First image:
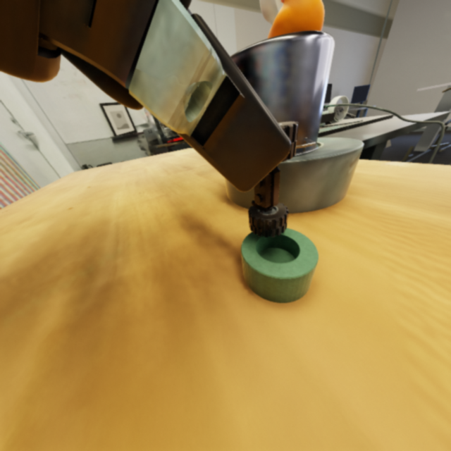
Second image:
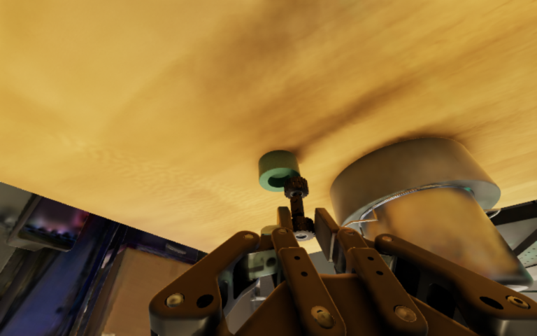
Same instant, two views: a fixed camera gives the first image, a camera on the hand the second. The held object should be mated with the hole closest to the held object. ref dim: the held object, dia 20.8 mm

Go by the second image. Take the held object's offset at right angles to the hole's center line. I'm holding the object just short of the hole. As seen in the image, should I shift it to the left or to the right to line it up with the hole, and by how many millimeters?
To the left, 13.3 mm

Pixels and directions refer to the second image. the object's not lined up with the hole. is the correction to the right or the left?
to the left

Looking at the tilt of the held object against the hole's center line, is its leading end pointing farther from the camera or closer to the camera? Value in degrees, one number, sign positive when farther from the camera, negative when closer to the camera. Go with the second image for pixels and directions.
2

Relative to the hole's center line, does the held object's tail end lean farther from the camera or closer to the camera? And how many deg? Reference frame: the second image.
Closer, 2°

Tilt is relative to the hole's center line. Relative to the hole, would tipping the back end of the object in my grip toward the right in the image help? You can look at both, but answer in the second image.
Yes

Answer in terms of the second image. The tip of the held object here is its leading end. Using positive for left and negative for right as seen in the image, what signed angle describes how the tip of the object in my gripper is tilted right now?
-3°
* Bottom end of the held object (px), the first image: (267, 226)
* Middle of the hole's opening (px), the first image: (276, 246)
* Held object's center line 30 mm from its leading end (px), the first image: (268, 174)
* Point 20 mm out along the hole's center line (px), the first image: (279, 213)
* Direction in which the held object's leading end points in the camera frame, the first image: [0.16, 0.79, 0.60]
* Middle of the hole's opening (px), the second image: (279, 180)
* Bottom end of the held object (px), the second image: (295, 182)
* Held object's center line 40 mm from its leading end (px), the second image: (300, 225)
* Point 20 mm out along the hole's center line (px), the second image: (282, 200)
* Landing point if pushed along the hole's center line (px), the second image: (294, 178)
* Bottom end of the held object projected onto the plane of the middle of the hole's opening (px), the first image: (267, 232)
